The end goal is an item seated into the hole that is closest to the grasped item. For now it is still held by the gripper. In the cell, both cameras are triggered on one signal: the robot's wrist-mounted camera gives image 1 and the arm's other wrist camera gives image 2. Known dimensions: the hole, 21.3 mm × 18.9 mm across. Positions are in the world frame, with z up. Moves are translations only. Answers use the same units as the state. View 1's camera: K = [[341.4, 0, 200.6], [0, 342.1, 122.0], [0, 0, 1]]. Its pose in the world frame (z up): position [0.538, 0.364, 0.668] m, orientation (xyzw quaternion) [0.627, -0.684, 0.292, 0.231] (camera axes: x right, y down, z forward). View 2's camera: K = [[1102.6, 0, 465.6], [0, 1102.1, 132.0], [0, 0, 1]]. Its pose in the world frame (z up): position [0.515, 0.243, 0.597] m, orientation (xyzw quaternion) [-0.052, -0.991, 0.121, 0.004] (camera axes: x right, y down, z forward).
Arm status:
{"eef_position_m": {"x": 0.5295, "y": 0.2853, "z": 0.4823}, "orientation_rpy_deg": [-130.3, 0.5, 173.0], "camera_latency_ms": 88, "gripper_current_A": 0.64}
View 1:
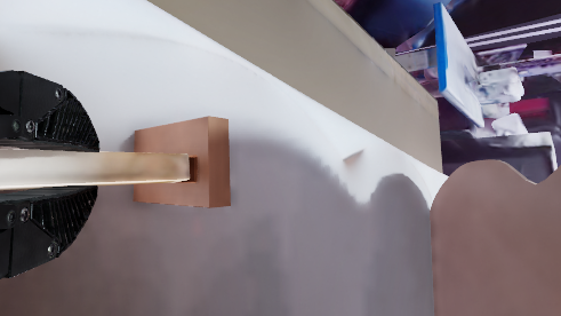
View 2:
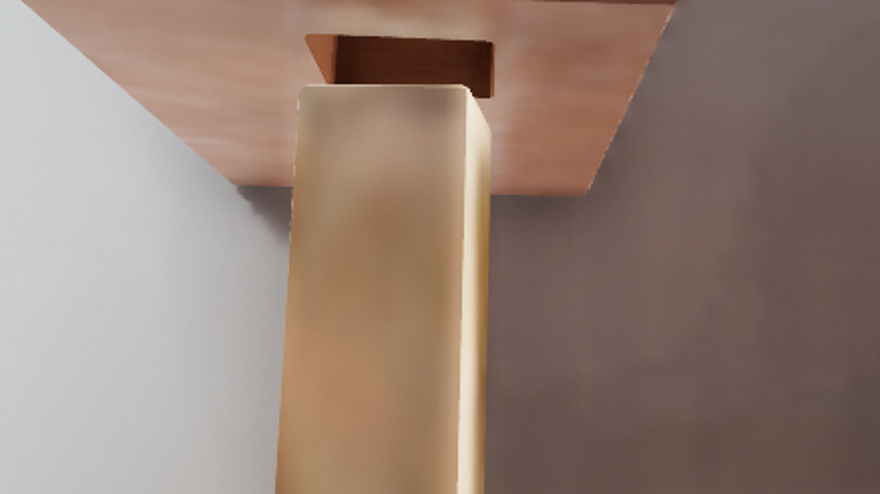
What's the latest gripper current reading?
0.64 A
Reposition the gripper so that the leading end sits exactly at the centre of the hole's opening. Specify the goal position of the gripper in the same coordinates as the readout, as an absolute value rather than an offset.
{"x": 0.5285, "y": 0.2821, "z": 0.4846}
